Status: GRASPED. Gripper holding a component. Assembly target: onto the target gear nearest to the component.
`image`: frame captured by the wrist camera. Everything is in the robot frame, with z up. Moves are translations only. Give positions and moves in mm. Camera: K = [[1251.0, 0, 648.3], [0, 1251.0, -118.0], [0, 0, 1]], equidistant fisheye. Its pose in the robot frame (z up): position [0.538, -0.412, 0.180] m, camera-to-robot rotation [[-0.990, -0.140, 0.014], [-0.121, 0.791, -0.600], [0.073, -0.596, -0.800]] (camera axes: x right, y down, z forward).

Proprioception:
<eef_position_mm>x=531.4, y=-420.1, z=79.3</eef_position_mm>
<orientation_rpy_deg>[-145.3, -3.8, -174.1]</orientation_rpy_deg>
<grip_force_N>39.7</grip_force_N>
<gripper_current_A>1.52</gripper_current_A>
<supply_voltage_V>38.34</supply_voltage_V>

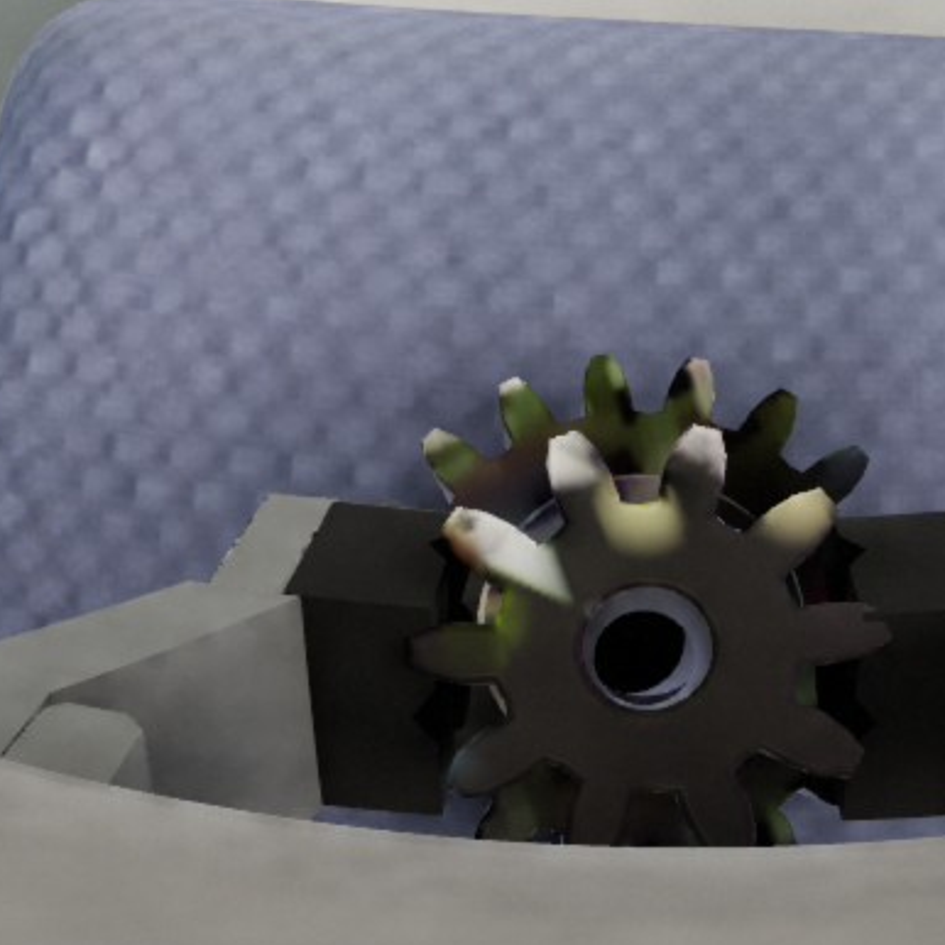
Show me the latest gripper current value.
1.52 A
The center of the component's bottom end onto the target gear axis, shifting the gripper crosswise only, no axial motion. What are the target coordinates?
x=531.5, y=-422.8, z=79.3
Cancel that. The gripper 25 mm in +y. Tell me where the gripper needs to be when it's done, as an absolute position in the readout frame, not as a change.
x=531.4, y=-395.1, z=79.3
